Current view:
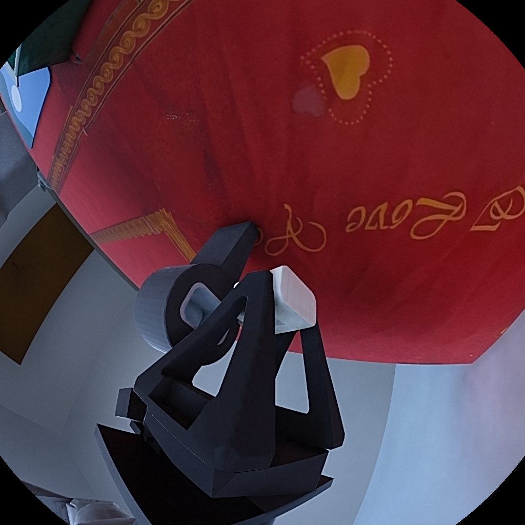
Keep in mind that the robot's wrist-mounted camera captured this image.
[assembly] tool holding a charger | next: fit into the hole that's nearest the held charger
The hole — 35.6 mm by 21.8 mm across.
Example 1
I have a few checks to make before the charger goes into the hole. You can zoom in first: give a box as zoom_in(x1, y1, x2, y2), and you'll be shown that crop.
zoom_in(120, 230, 340, 450)
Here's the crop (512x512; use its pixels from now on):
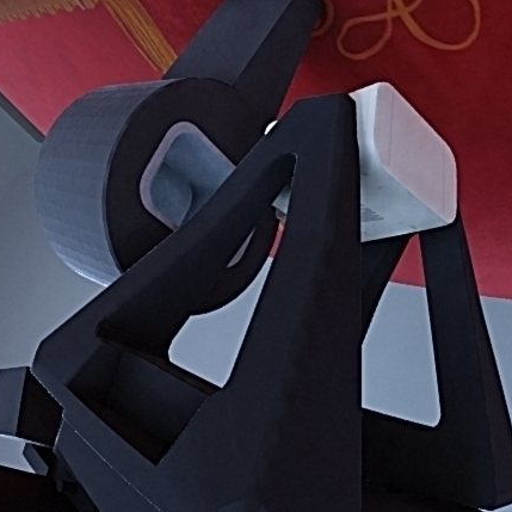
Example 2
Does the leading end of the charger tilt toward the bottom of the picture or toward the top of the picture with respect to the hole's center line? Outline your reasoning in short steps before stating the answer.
Leading end at x=262, y=198
30 mm back along its center line: x=358, y=173
If it were straight, that would be at x=363, y=207
The difference has a component of 33.7 px toward the top of the picture
At about 4.48 px/mm, that's 33.7 / 4.48 = 7.5 mm
Its back end leans asin(7.5 / 30) = 14° that way, so its leading end points toward the bottom of the picture
So: down
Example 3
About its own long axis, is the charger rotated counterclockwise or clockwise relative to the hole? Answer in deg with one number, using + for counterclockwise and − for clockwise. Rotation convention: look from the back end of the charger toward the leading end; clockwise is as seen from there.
5
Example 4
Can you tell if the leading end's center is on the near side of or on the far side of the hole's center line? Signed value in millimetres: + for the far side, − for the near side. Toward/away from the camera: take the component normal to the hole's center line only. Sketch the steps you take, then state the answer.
Leading end at x=262, y=198, hole at x=207, y=198
Gap along the axis ≈ 10.8 mm
Pushed straight in, it lands at x=232, y=194
Its miss has a component of 24.3 px to the far side
Scale that way ≈ 2.74 px/mm
Offset = 24.3 / 2.74 = 8.9 mm
So: 8.9
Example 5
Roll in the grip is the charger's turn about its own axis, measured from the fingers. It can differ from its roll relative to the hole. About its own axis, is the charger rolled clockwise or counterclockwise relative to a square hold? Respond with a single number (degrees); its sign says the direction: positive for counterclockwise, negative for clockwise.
-2
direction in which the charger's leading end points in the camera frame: [-0.79, 0.32, 0.52]
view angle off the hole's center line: 43°
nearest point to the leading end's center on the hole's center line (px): x=237, y=202
